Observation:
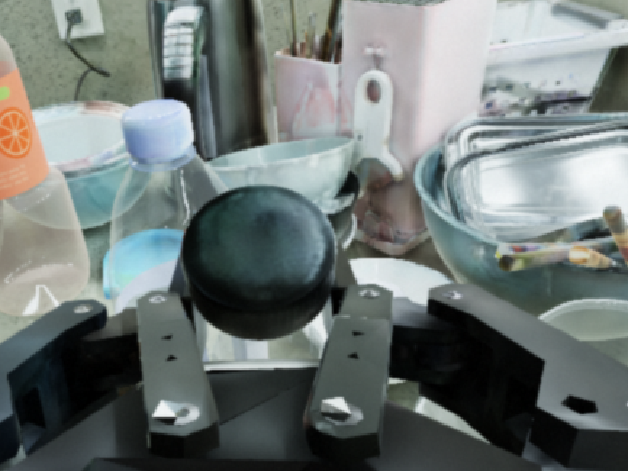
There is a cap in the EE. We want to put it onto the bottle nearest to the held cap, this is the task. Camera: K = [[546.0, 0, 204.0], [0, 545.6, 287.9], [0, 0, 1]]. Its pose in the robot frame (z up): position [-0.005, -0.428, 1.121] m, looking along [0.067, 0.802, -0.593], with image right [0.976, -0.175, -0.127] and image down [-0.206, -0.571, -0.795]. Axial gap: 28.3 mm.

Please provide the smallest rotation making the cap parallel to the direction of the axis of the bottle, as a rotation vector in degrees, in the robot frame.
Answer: [-21, 4, 0]
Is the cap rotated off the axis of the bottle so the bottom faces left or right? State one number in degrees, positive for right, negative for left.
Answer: 0
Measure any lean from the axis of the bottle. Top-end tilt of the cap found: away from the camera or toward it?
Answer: The top end is tilted 22° toward the camera.
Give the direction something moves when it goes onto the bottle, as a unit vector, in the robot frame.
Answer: [0.00, 0.00, -1.00]
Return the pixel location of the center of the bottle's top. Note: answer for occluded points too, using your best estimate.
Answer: x=268, y=348
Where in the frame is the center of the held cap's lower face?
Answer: x=259, y=274
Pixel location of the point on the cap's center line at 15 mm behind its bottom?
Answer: x=257, y=243
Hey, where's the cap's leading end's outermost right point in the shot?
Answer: x=333, y=268
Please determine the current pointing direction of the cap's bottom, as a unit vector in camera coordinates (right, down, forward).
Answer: [0.13, 0.52, 0.85]
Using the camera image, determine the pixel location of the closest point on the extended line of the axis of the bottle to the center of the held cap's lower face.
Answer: x=262, y=275
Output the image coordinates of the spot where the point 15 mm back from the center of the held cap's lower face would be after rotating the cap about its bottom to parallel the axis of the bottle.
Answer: x=255, y=228
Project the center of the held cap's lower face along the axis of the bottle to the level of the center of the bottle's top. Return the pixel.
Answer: x=265, y=348
